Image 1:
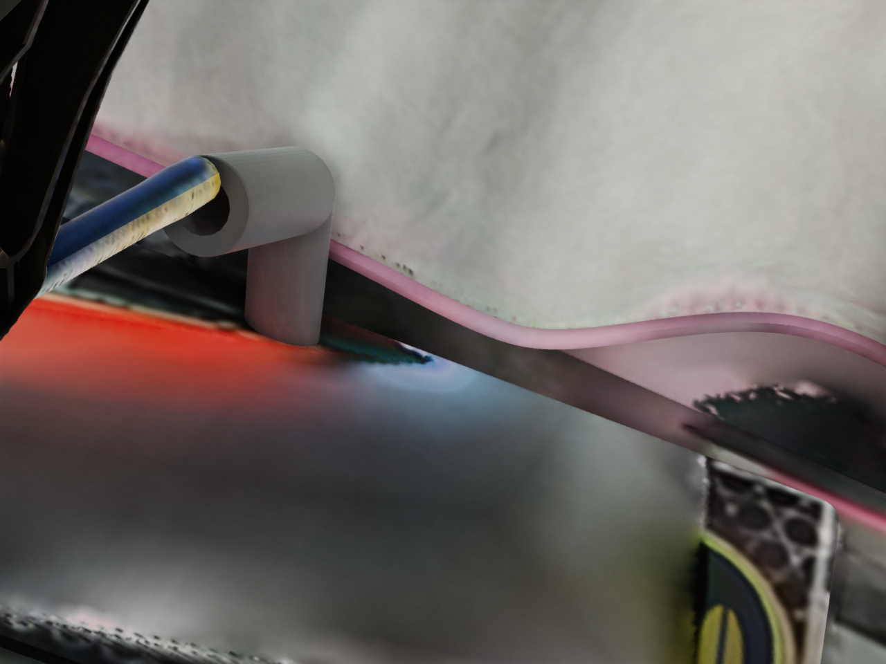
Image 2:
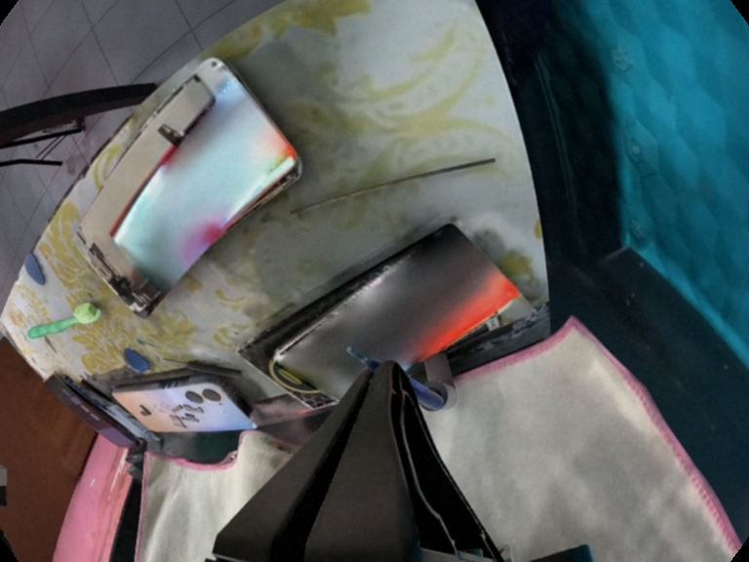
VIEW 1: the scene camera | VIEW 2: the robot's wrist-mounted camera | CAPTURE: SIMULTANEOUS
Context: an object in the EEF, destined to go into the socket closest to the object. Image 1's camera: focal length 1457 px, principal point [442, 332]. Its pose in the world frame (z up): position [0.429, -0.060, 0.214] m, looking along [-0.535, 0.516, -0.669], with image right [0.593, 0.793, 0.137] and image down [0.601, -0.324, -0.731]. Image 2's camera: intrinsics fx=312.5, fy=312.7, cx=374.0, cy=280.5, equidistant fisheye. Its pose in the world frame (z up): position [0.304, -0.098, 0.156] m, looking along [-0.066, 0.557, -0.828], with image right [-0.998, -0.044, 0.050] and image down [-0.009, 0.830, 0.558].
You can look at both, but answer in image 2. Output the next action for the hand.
Swing the object's rear end 5° right and 10° down in the image, pivoting on its leading end. Shift the object 2.5 mm left and 3.9 mm up in the image. Then guide it straight in.
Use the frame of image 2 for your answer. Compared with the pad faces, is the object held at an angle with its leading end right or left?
Left
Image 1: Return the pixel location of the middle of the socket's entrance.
[202, 206]
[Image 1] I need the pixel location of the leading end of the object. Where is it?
[198, 179]
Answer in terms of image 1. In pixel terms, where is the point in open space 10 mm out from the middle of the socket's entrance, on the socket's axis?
[175, 211]
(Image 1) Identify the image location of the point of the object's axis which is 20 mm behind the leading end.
[140, 211]
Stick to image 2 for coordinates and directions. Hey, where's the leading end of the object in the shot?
[436, 402]
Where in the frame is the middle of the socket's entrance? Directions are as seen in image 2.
[432, 396]
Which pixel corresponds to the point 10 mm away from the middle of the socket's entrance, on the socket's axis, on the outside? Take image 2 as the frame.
[428, 395]
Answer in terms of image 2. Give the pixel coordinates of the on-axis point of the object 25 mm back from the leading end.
[421, 394]
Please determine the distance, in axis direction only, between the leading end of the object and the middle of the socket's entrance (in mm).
1.7
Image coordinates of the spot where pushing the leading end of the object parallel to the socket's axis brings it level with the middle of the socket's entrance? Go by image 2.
[437, 402]
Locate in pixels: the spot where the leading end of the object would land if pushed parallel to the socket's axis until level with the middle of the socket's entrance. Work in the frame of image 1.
[203, 178]
